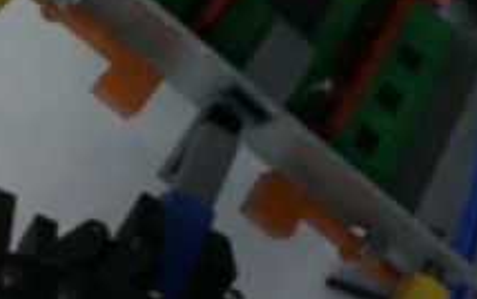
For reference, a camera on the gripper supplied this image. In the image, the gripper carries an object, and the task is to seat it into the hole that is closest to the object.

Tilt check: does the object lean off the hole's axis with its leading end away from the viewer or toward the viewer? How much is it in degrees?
Toward, 2°
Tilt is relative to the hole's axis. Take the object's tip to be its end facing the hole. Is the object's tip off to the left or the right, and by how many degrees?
The left, 9°
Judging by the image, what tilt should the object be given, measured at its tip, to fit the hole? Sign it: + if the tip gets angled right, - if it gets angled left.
9°
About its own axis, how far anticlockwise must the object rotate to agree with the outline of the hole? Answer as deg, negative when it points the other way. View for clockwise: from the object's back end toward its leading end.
1
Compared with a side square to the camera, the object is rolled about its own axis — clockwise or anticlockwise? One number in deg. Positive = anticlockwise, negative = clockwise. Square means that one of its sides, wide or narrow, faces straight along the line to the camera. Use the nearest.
-18
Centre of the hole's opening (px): [245, 106]
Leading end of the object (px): [220, 131]
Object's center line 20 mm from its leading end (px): [193, 192]
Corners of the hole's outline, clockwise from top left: [223, 96], [236, 89], [269, 116], [254, 122]
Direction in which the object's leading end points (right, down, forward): [0.41, -0.80, 0.43]
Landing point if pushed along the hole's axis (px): [241, 100]
